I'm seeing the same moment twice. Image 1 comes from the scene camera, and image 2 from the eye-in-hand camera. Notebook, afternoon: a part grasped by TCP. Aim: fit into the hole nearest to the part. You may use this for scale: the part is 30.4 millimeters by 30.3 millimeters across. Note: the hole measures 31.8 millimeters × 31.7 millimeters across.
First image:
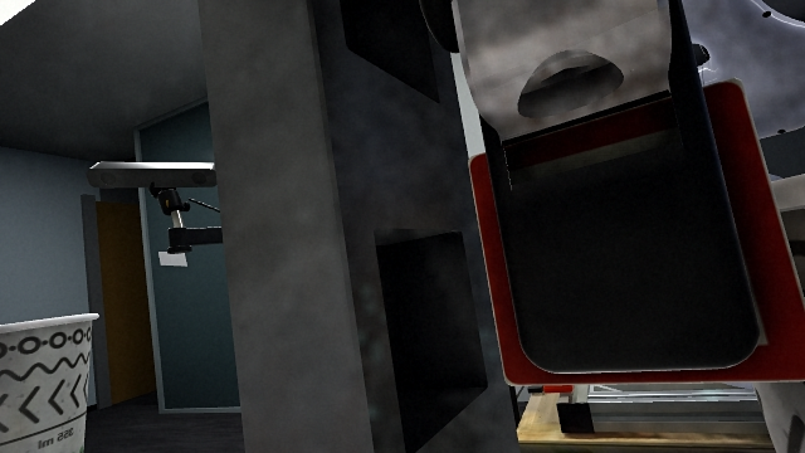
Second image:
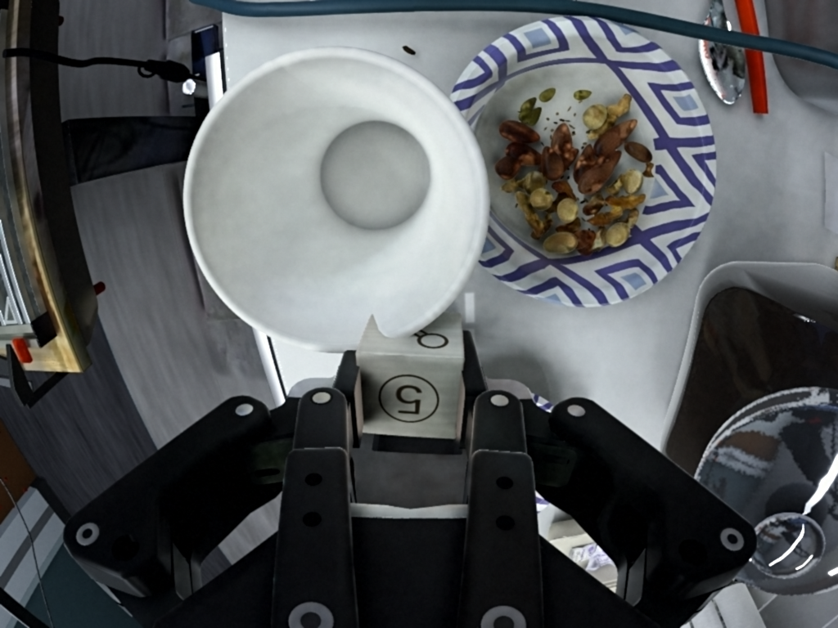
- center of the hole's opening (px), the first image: (440, 320)
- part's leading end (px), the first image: (515, 265)
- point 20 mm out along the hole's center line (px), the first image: (561, 310)
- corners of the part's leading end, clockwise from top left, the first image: (464, 156), (523, 188), (552, 345), (503, 387)
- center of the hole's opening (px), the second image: (417, 424)
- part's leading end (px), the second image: (411, 407)
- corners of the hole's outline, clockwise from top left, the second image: (380, 397), (456, 401), (462, 454), (371, 450)
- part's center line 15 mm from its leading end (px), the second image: (412, 371)
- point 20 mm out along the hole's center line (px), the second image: (420, 381)
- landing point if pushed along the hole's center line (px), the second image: (410, 436)
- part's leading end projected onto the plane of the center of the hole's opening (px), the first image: (439, 276)
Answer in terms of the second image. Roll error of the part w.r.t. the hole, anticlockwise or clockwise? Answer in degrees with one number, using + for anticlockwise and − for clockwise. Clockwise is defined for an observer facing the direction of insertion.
-3
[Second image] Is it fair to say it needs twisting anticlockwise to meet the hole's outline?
Yes
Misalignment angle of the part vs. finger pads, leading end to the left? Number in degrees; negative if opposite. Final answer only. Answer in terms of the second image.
0
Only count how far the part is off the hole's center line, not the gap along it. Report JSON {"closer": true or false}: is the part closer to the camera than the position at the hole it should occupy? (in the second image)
{"closer": true}
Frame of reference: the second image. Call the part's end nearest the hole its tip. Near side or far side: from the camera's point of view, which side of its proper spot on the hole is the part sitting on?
Near side
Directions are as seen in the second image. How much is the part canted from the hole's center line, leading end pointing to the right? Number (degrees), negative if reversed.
1
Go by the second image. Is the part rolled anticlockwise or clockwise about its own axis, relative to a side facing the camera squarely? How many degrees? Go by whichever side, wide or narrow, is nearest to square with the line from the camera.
4° clockwise
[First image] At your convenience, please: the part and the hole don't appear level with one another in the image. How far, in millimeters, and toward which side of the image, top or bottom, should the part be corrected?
Toward the bottom, 7.5 mm
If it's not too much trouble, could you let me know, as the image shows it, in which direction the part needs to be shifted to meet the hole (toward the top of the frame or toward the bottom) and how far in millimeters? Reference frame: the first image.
Toward the bottom of the frame, 7.5 mm
